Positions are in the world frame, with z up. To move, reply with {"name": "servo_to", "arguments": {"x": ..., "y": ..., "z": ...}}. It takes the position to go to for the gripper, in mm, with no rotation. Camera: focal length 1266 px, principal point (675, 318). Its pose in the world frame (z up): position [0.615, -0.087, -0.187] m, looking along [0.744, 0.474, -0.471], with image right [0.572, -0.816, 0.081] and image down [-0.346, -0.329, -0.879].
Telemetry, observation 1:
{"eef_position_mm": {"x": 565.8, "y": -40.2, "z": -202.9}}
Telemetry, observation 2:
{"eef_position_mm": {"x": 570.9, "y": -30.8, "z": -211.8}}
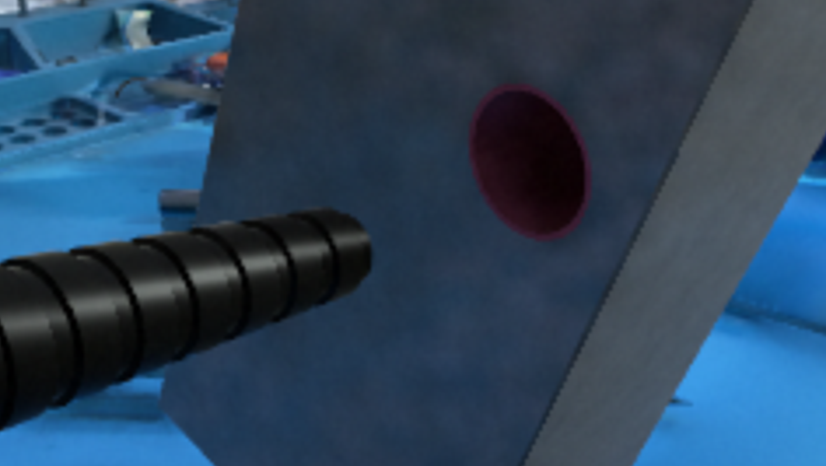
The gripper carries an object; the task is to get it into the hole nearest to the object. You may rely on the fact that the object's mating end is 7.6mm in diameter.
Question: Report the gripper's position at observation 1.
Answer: {"x": 565.8, "y": -40.2, "z": -202.9}
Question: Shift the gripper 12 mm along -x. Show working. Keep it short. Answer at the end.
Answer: Now at {"x": 570.9, "y": -30.8, "z": -211.8}
Move by {"x": -12.0, "y": 0.0, "z": 0.0}
x: 570.9 - 12.0 = 558.9
y: -30.8 + 0.0 = -30.8
z: -211.8 + 0.0 = -211.8
So: {"name": "servo_to", "arguments": {"x": 558.9, "y": -30.8, "z": -211.8}}
